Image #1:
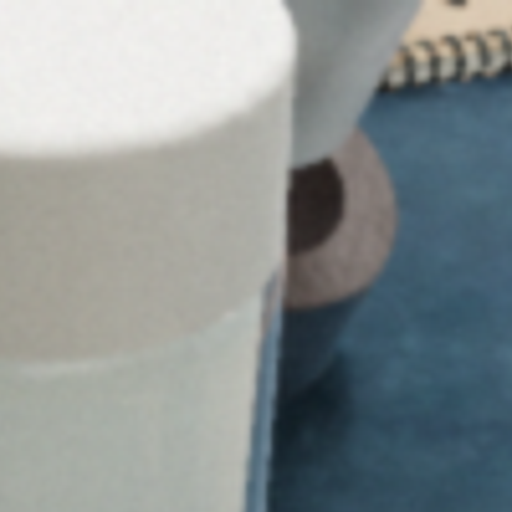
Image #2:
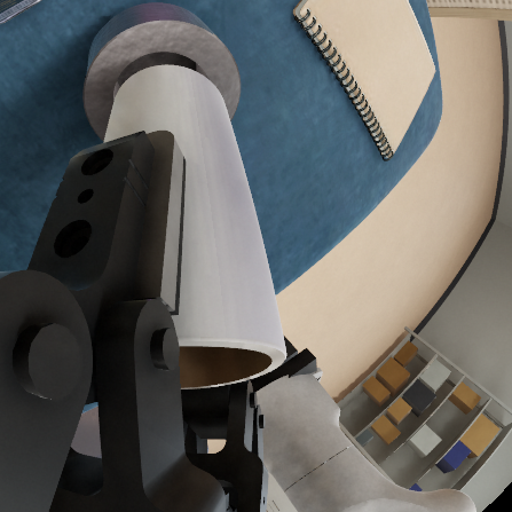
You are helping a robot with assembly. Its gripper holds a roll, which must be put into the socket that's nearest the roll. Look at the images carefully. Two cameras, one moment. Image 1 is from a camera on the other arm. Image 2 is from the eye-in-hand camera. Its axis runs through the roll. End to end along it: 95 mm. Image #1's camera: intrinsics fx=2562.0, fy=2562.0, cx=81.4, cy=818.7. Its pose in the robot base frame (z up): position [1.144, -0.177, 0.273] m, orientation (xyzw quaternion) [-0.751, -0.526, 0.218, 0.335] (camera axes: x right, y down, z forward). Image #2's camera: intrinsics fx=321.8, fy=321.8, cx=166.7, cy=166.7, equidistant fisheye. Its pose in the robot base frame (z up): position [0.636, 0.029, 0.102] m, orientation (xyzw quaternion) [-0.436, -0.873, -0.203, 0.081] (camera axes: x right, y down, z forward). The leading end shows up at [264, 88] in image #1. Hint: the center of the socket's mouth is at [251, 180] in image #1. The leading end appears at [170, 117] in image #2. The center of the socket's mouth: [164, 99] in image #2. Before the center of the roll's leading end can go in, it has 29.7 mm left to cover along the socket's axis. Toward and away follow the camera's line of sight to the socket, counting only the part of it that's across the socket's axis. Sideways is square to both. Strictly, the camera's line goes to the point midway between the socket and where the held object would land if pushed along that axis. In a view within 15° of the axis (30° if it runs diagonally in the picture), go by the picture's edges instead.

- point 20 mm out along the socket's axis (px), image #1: [278, 127]
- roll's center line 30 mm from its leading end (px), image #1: [302, 11]
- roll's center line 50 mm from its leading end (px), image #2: [172, 212]
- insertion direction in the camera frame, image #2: [-0.13, -0.64, 0.76]
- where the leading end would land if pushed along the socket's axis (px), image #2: [161, 86]
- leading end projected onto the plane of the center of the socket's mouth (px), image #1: [225, 168]

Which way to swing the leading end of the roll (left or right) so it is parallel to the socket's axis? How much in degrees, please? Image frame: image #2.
left, 7°

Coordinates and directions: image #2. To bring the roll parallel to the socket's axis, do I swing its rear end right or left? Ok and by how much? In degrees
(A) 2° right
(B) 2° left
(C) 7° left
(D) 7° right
D

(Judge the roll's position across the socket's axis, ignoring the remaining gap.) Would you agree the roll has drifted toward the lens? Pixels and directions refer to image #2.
Yes

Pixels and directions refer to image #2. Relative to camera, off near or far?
Near

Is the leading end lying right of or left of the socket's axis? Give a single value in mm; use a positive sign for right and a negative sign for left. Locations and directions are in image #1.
-7.1

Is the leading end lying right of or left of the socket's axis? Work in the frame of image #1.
left
